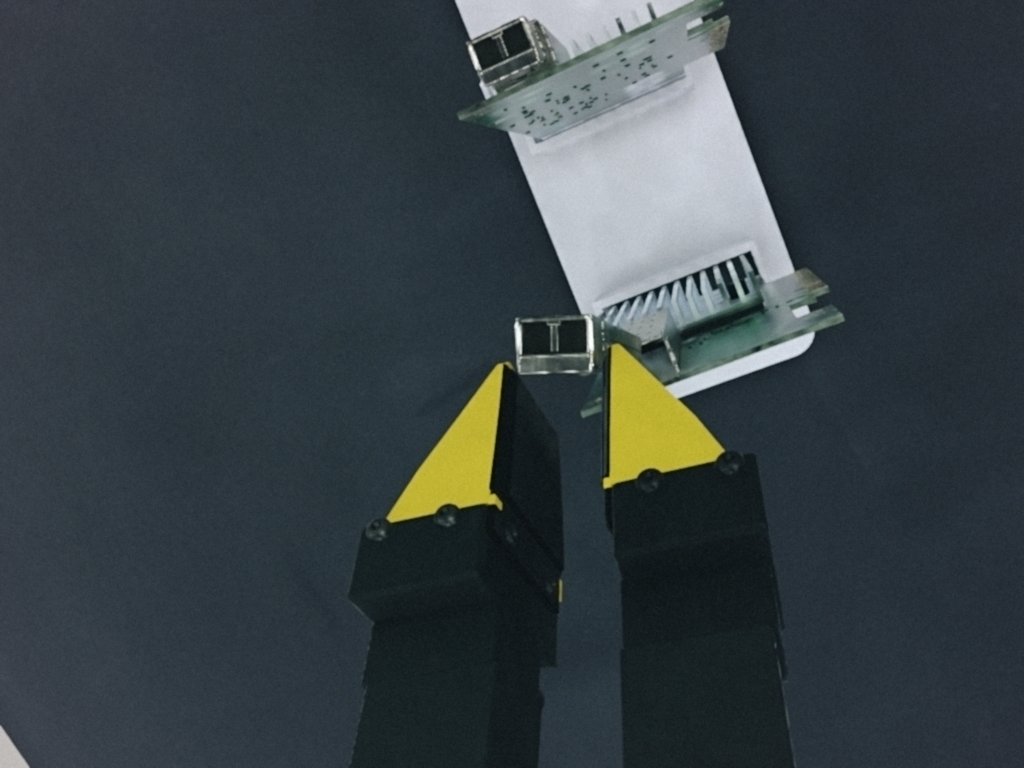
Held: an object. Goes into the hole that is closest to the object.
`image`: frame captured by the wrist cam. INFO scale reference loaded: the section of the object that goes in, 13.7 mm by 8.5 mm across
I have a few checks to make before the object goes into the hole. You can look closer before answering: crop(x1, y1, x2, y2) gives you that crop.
crop(530, 250, 730, 450)
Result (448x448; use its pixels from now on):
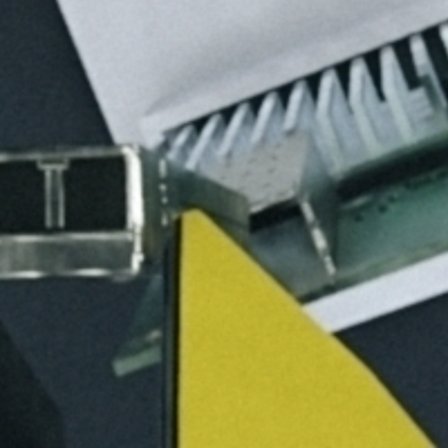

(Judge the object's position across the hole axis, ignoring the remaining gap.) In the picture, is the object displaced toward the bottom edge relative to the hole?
No

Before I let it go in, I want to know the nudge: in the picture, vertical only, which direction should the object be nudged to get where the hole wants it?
Down

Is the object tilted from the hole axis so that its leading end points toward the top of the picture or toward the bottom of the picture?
down

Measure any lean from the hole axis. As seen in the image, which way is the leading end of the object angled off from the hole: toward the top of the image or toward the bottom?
bottom

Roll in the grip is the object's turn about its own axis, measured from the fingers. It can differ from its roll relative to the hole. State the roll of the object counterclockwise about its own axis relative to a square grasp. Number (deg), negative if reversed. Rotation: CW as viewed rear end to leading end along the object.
-11.2

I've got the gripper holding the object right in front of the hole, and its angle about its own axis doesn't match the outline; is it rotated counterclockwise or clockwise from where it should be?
It's rotated 19.0° clockwise from where it should be.

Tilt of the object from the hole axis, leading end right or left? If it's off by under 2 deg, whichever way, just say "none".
right

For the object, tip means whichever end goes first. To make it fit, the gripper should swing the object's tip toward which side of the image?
Left

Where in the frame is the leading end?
(184, 239)

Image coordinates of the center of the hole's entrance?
(250, 262)

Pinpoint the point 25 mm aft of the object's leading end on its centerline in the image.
(135, 225)

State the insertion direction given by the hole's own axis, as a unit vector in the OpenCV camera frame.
[0.19, -0.21, 0.96]

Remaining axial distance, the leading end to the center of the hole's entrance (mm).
Hard to tell when looking along the axis: about 0 to 9 mm. A side view would help.

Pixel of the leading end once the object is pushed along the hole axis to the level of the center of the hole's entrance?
(187, 233)

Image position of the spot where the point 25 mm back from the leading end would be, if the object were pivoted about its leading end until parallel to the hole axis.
(161, 290)
